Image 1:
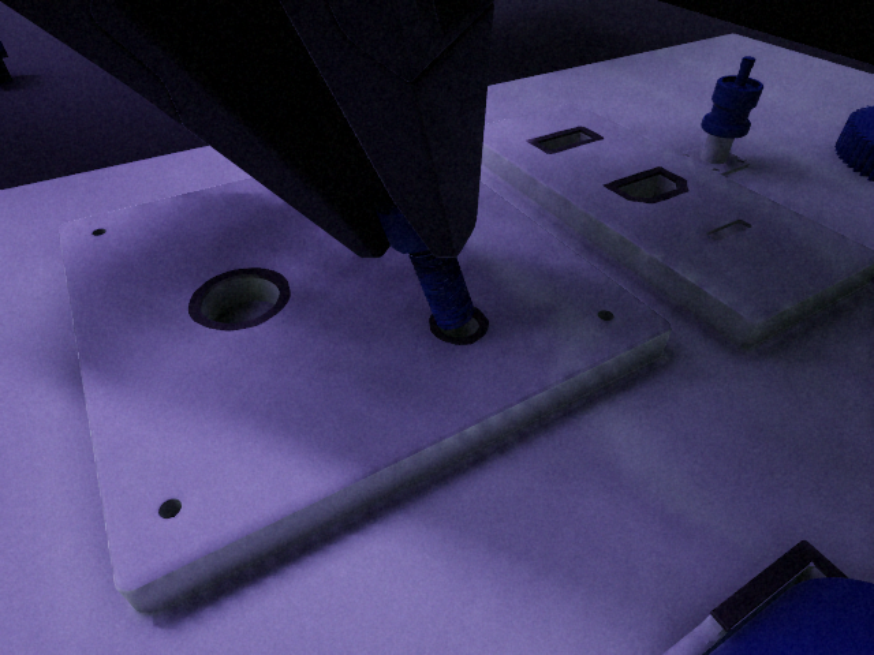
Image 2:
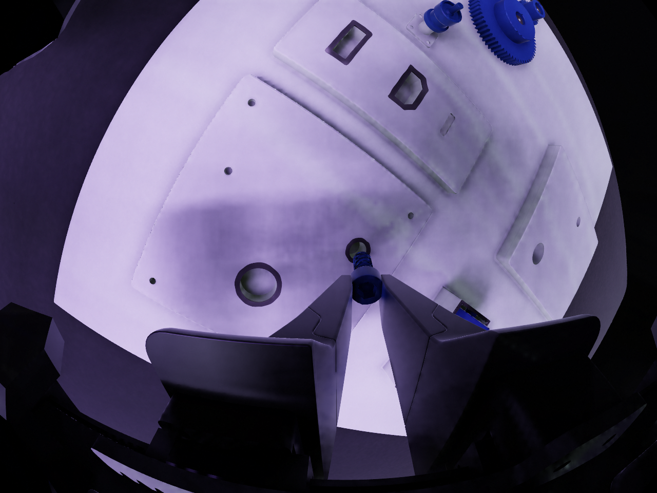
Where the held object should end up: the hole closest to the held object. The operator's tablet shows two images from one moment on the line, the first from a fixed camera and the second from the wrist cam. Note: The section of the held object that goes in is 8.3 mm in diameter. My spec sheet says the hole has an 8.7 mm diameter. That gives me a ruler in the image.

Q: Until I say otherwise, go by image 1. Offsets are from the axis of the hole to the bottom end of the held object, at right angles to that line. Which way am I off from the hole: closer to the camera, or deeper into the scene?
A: Closer to the camera.
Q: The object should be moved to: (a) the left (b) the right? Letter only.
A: b
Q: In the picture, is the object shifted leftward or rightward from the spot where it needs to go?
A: It's shifted leftward.
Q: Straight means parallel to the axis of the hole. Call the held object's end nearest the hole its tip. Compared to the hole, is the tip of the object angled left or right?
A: Right.
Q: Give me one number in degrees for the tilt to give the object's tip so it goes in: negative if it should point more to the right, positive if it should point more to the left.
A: +18°
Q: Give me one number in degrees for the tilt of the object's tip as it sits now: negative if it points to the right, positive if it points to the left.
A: -18°
